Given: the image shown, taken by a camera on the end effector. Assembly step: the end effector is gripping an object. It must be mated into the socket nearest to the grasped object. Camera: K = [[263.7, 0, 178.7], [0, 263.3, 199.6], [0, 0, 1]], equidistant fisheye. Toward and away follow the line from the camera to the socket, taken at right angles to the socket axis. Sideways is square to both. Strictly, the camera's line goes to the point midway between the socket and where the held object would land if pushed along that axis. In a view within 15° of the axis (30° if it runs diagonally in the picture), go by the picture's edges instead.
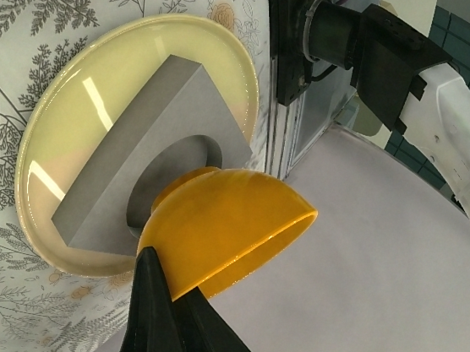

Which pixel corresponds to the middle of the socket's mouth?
(179, 192)
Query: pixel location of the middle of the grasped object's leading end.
(188, 195)
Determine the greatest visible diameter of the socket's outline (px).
125
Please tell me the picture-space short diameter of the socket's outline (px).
69
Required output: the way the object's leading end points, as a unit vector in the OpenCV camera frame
[-0.48, -0.76, 0.44]
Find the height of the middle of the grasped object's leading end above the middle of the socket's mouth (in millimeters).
10.0
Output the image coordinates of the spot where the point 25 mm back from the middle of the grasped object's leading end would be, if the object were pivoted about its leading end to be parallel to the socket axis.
(216, 218)
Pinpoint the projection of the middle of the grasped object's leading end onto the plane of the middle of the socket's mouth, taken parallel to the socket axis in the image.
(178, 187)
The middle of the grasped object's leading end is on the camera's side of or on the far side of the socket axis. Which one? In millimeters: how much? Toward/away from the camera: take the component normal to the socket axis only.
4.7 mm to the camera's side
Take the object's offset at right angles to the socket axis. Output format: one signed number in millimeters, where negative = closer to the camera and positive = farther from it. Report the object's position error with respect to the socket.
-4.7
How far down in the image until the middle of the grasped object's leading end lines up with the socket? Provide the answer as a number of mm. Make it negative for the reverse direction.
1.9
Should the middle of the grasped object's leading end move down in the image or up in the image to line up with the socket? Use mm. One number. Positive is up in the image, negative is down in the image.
-1.9
